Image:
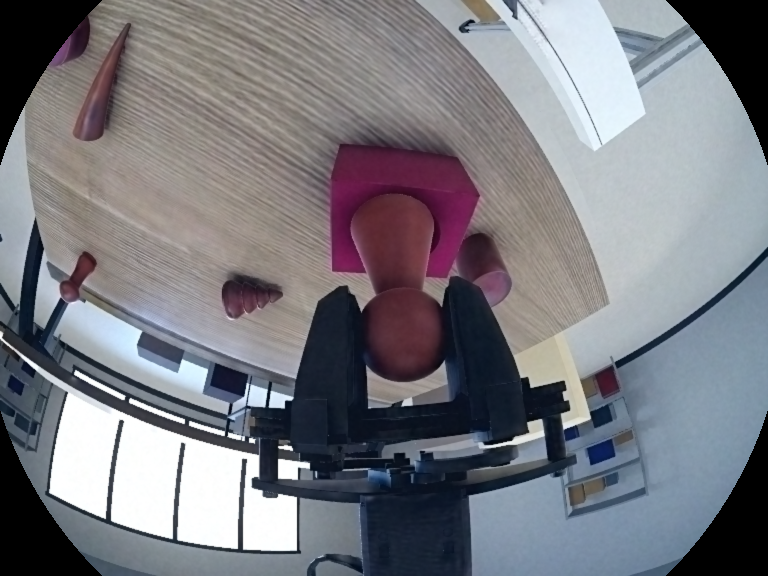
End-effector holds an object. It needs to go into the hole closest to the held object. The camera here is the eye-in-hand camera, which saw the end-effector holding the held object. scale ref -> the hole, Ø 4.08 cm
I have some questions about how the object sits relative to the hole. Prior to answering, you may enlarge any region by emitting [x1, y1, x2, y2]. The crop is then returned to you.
[160, 140, 500, 480]
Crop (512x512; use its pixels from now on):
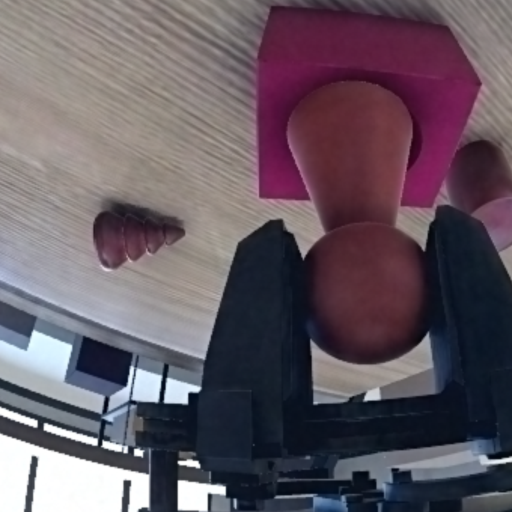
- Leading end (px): [349, 132]
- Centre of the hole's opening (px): [361, 146]
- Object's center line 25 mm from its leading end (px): [355, 190]
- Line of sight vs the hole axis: 40°
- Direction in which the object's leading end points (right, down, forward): [-0.04, -0.78, 0.63]
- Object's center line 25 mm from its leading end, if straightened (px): [355, 189]
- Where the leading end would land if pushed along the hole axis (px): [349, 127]
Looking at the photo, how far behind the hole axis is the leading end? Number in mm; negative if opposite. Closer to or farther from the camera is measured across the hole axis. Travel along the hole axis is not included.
-8
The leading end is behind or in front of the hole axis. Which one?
In front
